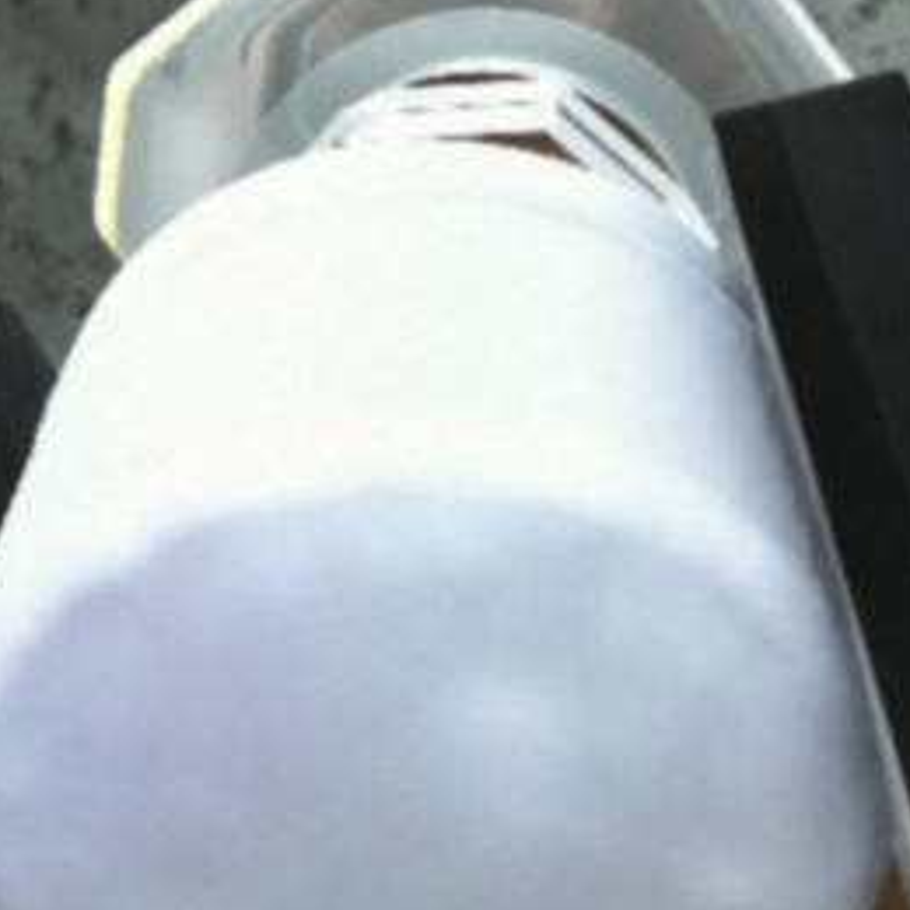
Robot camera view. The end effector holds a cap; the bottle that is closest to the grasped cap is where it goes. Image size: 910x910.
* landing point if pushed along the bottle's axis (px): (444, 418)
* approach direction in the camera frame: [0.09, -0.16, 0.98]
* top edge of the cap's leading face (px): (425, 121)
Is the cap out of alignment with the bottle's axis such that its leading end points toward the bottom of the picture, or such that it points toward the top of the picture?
up
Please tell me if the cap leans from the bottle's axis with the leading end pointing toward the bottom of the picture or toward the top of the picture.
up
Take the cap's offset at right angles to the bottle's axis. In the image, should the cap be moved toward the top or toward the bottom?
Top
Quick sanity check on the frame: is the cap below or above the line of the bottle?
Below
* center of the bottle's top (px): (463, 361)
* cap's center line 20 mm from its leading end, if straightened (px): (373, 668)
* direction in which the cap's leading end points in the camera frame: [0.03, -0.40, 0.91]
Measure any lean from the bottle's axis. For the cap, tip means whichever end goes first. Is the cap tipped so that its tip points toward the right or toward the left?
Its tip points toward the left.
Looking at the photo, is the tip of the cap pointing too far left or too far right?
It's pointing too far left.
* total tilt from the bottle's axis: 15 degrees
